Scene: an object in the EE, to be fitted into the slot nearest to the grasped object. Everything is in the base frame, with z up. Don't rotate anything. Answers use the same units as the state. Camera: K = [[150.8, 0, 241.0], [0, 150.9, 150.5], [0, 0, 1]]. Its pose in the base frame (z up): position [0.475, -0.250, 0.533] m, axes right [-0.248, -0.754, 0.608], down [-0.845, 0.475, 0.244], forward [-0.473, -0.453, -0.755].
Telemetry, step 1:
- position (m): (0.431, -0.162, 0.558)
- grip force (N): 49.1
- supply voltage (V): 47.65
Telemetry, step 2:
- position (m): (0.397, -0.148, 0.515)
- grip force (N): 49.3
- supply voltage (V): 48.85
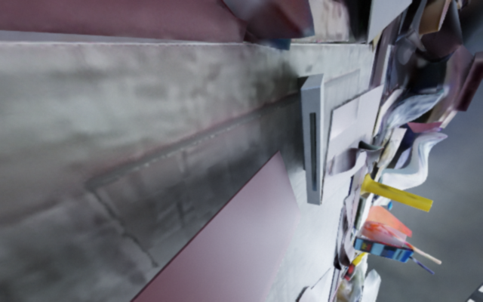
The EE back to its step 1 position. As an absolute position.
(0.431, -0.162, 0.558)
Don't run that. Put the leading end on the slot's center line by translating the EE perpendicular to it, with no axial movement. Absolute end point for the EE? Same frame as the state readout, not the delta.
(0.422, -0.155, 0.531)
